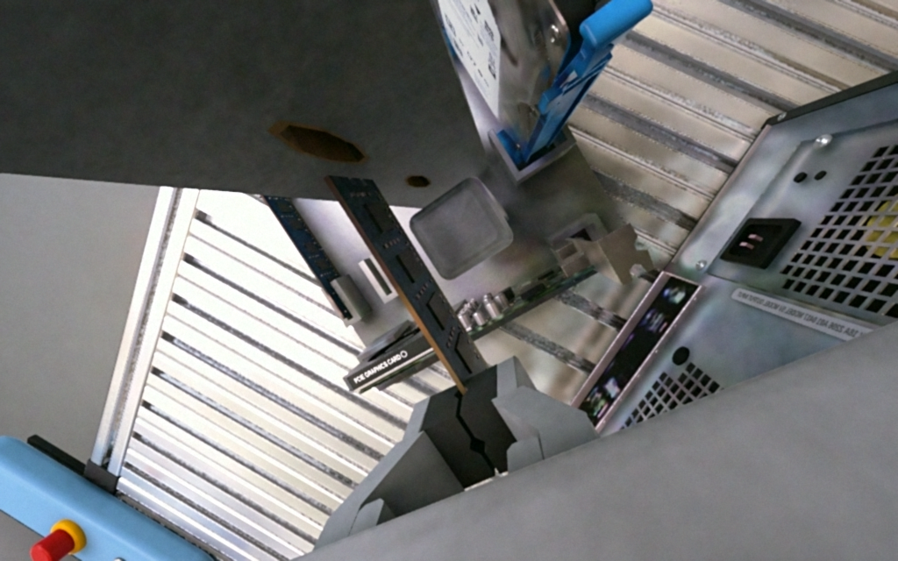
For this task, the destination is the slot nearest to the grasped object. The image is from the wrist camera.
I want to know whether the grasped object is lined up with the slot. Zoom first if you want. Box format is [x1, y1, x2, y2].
[140, 20, 570, 450]
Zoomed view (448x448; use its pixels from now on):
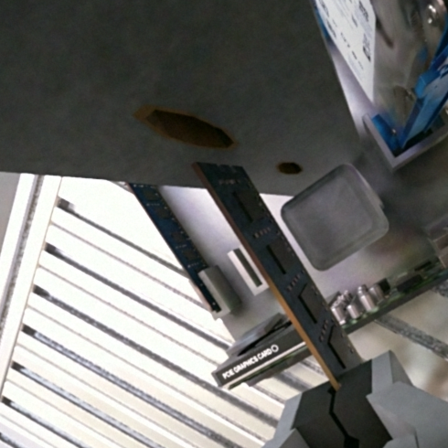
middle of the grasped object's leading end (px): (220, 165)
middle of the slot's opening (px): (198, 133)
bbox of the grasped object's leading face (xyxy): [190, 161, 242, 168]
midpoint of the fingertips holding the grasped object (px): (354, 392)
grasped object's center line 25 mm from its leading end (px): (273, 249)
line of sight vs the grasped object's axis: 77°
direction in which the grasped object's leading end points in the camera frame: [-0.52, -0.84, -0.15]
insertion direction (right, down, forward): [-0.53, -0.84, -0.07]
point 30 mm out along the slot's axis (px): (274, 252)
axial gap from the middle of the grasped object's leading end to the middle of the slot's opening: 3.6 mm
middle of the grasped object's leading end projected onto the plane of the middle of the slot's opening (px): (212, 153)
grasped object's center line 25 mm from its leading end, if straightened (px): (274, 249)
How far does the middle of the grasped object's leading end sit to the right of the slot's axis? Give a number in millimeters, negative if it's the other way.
+0.3
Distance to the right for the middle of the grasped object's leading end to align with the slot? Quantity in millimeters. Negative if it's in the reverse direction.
-0.3
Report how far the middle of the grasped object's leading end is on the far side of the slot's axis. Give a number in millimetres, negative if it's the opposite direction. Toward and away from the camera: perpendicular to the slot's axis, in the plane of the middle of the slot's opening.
+14.2
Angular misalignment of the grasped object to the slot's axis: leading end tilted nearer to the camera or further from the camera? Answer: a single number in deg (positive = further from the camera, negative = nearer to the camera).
-5
